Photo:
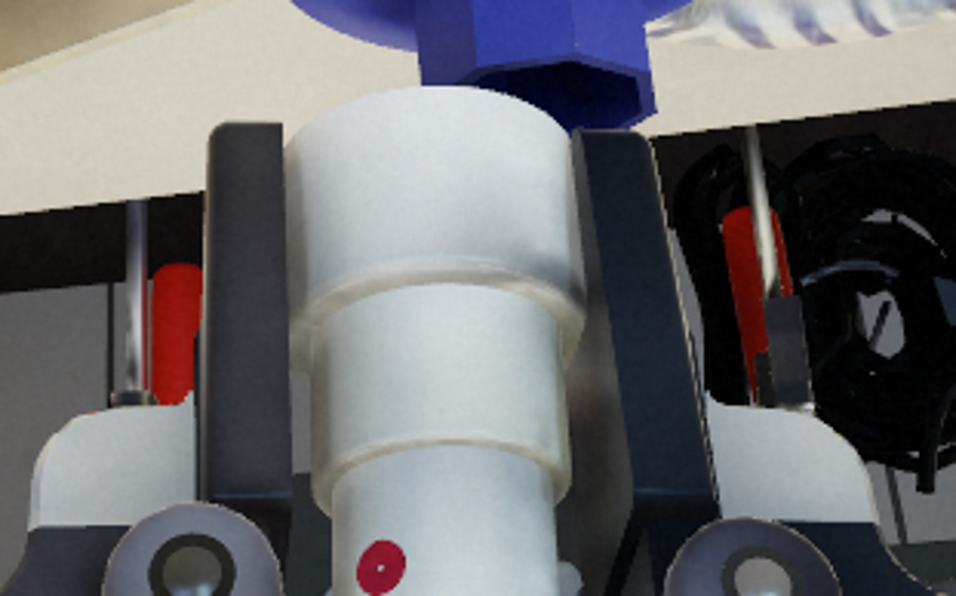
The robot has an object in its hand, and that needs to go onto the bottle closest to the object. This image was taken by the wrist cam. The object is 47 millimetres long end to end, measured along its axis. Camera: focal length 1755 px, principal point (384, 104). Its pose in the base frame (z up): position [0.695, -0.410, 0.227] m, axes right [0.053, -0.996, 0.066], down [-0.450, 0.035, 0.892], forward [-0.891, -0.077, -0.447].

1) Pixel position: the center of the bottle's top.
(542, 110)
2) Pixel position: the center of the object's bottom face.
(425, 172)
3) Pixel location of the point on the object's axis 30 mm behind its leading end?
(445, 482)
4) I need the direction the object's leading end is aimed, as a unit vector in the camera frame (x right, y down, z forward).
[-0.04, -0.81, 0.58]
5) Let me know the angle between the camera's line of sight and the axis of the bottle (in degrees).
64°
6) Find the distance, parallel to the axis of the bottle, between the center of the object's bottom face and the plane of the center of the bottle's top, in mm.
5.2 mm
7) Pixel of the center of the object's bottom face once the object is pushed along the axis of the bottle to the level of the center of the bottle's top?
(421, 120)
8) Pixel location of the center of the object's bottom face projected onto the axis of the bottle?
(548, 162)
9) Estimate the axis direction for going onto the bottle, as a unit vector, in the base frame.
[0.00, 0.00, -1.00]
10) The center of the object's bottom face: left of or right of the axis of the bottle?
Left
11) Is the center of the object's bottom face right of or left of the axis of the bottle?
Left
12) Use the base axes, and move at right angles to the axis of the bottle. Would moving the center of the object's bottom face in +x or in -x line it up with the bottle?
+x
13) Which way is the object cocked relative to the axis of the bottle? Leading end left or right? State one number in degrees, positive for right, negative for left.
1
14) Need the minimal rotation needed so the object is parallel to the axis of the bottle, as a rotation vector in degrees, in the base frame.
[2, -9, 0]
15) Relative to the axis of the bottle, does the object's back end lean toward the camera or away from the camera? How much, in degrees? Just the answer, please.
Toward, 9°
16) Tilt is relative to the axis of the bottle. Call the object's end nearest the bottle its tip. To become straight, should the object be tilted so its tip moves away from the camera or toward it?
It should be tilted so its tip moves toward the camera.
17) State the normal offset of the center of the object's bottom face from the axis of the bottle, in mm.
11.1 mm
